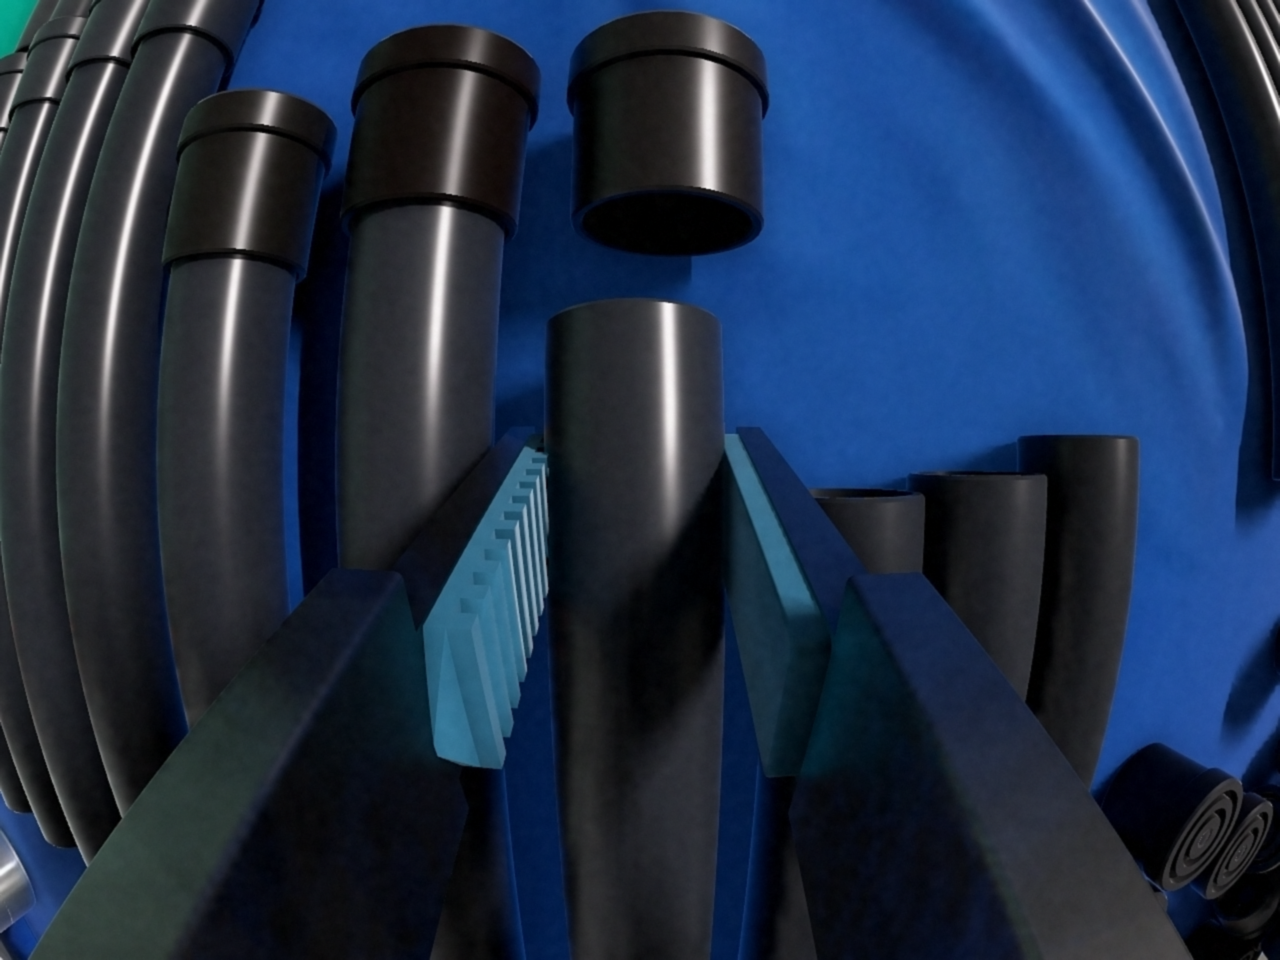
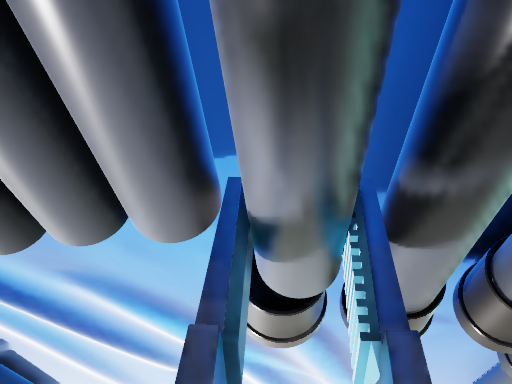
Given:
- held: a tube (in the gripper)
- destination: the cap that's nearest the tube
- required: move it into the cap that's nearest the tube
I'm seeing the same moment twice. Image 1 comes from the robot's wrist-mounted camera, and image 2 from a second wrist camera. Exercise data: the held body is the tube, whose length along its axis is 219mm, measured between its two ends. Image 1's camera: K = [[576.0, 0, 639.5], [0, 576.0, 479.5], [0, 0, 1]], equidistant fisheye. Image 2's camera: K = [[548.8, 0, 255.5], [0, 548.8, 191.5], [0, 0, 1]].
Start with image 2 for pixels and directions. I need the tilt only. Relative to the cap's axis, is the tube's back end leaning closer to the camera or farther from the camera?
Closer
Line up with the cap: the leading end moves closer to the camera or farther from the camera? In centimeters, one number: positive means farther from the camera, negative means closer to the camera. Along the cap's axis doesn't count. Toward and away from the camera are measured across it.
+0.17
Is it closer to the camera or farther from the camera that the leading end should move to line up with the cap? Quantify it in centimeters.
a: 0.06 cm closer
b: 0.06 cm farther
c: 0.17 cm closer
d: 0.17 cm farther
d
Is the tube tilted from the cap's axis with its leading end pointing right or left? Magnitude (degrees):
Right, 1 degree
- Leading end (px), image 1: (633, 324)
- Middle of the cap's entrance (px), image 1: (667, 227)
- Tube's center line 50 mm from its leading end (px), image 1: (636, 674)
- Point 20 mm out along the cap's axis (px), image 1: (665, 355)
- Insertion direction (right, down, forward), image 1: [0.02, -1.00, -0.06]
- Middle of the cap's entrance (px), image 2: (281, 271)
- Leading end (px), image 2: (298, 257)
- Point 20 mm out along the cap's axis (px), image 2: (282, 245)
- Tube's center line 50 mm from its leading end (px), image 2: (300, 177)
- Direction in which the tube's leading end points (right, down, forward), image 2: [0.06, 0.45, 0.89]
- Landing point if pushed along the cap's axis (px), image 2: (296, 277)
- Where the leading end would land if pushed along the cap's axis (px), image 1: (635, 222)
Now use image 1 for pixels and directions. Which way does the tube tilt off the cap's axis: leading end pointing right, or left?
Left
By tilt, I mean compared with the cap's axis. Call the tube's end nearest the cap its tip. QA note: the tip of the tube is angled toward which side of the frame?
Left
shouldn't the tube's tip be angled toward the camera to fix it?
yes
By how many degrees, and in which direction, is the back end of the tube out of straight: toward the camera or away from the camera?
4°, toward the camera
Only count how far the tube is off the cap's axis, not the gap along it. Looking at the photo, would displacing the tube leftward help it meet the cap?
No
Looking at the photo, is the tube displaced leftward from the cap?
Yes
